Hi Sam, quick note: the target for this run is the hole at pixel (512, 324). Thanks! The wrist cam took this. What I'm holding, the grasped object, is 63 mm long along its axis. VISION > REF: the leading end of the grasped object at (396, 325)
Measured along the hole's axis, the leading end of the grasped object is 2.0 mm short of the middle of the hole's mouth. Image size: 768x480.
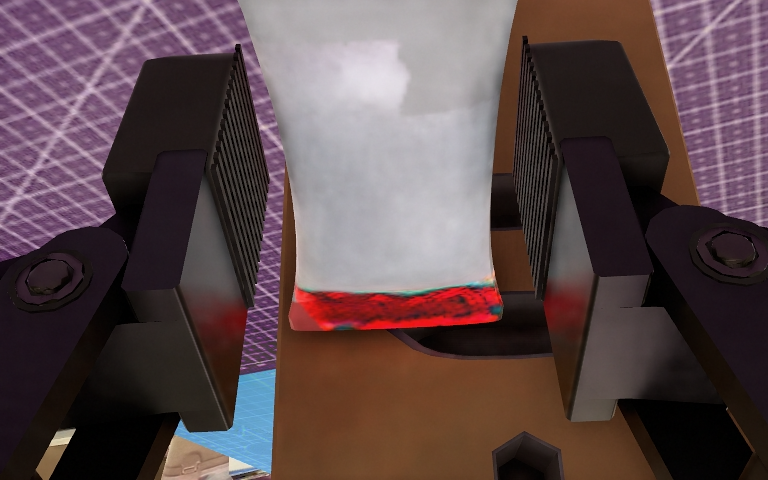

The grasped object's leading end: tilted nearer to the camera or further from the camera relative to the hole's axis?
Nearer

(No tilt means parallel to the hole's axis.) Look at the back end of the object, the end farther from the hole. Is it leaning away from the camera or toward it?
Away

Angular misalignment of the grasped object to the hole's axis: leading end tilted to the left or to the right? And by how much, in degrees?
Right, 2.8 degrees

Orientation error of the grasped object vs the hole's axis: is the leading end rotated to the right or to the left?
Right

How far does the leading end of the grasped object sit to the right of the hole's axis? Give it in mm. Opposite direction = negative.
-15

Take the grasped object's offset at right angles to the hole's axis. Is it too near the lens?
Yes

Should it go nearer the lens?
No

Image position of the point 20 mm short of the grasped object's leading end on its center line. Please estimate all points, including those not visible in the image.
(390, 226)

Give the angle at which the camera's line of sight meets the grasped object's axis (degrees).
33.4 degrees

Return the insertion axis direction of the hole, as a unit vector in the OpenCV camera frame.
[0.03, 0.48, 0.87]

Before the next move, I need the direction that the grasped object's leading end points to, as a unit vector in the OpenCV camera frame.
[0.04, 0.63, 0.77]

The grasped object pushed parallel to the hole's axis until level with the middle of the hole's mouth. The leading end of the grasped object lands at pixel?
(396, 330)
